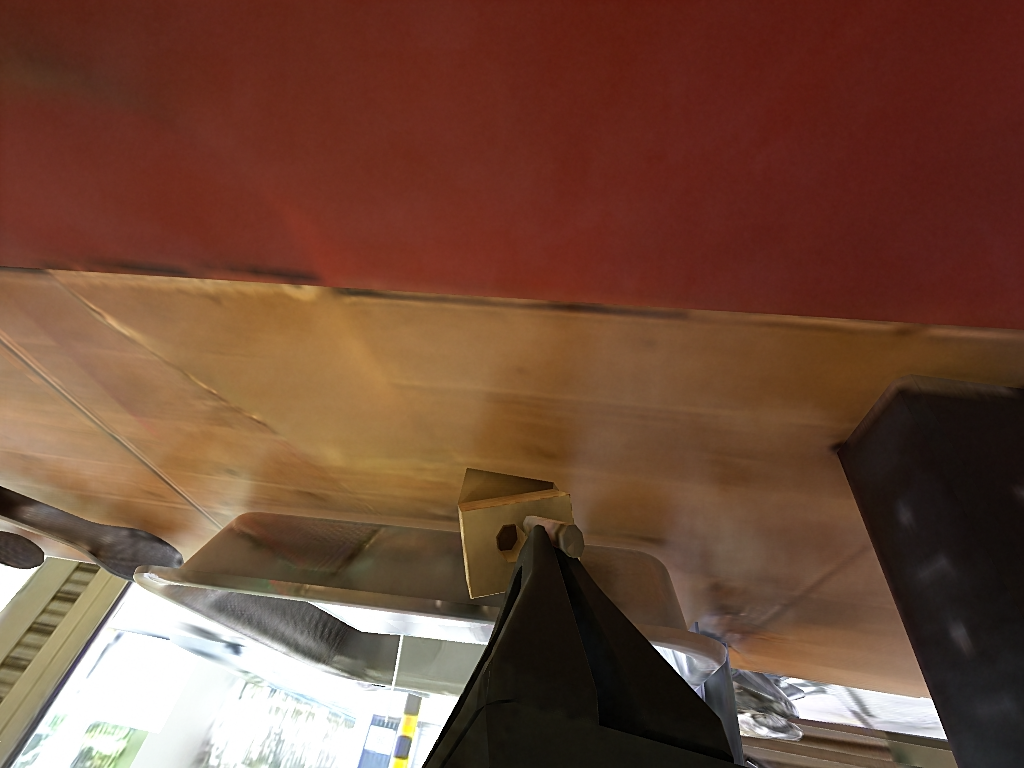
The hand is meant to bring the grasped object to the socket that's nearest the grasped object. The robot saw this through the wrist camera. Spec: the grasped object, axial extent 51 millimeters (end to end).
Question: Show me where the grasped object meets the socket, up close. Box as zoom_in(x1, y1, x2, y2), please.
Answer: zoom_in(450, 440, 590, 580)
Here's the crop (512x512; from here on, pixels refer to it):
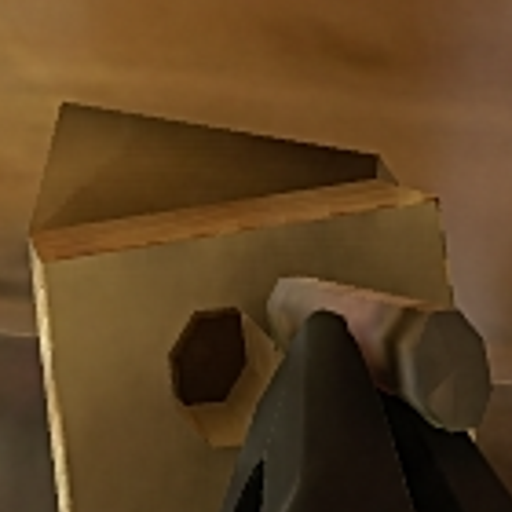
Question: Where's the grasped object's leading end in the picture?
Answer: (294, 319)
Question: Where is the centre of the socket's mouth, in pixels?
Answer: (225, 376)
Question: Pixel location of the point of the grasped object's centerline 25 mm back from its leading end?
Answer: (362, 340)
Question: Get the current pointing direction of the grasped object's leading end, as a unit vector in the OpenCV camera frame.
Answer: [-0.22, 0.22, 0.95]
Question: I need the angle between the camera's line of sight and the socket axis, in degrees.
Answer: 14
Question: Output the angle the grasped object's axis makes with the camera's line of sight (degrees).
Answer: 15
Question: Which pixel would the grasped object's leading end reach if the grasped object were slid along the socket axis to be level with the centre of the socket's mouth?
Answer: (285, 312)
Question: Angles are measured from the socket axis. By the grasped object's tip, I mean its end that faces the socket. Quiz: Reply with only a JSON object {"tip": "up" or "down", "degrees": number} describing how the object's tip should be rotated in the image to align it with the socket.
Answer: {"tip": "up", "degrees": 4}
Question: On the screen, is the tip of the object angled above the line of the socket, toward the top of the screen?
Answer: No
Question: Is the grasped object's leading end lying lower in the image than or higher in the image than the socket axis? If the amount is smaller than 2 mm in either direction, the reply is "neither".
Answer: higher
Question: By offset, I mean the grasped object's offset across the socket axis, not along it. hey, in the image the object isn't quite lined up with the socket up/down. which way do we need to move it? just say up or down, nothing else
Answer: down
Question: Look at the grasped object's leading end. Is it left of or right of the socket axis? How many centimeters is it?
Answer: 0.67 cm right
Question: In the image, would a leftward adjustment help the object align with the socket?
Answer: Yes
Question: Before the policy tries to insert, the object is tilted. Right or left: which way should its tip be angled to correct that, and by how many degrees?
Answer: Right, 3 degrees
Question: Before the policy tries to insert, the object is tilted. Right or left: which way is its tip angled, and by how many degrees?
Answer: Left, 3 degrees
